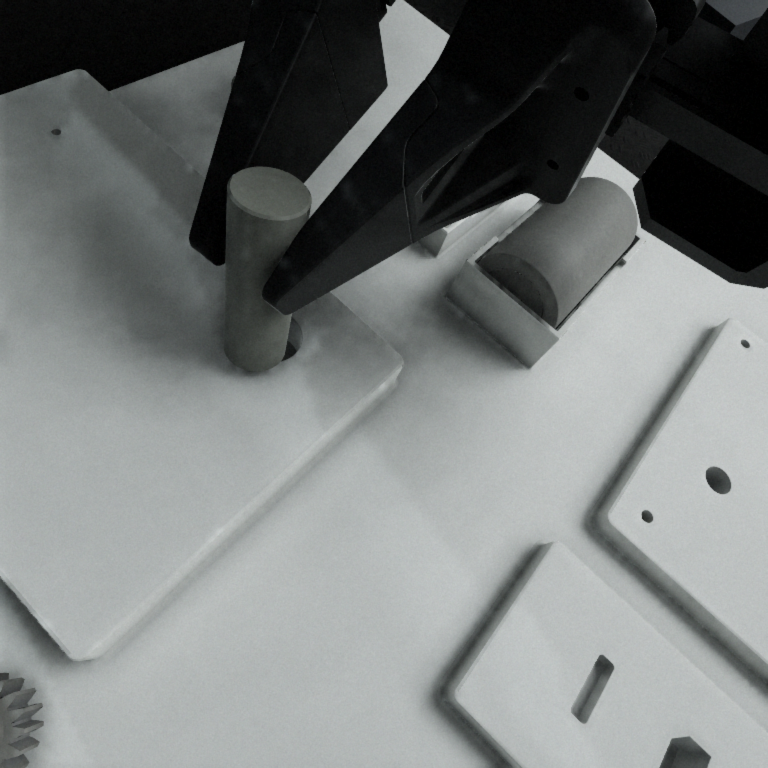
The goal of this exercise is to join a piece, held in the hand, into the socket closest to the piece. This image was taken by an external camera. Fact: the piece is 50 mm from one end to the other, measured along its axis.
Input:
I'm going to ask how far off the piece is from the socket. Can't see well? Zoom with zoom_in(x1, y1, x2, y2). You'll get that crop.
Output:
zoom_in(160, 100, 480, 420)
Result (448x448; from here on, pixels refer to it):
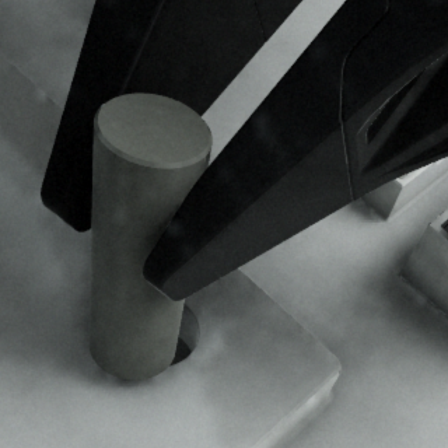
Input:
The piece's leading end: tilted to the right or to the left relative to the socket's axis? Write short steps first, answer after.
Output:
Leading end at (132, 347)
30 mm back along its center line: (144, 231)
If it were straight, that would be at (132, 251)
The difference has a component of 10.7 px to the right
At about 6.54 px/mm, that's 10.7 / 6.54 = 1.6 mm
Its rear end leans asin(1.6 / 30) = 3° that way, so its leading end points to the left
Final answer: left
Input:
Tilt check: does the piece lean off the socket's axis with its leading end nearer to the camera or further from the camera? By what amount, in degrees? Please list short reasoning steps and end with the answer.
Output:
If it were straight, the piece would be seen about 30° from end-on
It's seen about 38° from end-on
Its rear end leans 38 - 30 = 8° further from the camera, so its leading end points nearer to the camera
Final answer: 8 deg nearer
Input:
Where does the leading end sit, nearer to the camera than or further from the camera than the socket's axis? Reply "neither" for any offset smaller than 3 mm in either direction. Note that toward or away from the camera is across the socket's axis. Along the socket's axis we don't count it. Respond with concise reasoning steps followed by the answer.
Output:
Leading end at (132, 347), socket at (156, 329)
Gap along the axis ≈ 2.9 mm
Pushed straight in, it lands at (132, 354)
Its miss has a component of 26.1 px nearer to the camera
Scale that way ≈ 4.37 px/mm
Offset = 26.1 / 4.37 = 6.0 mm
Final answer: nearer
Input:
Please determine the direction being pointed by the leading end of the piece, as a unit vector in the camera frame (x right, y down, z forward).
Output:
[-0.26, 0.56, 0.79]
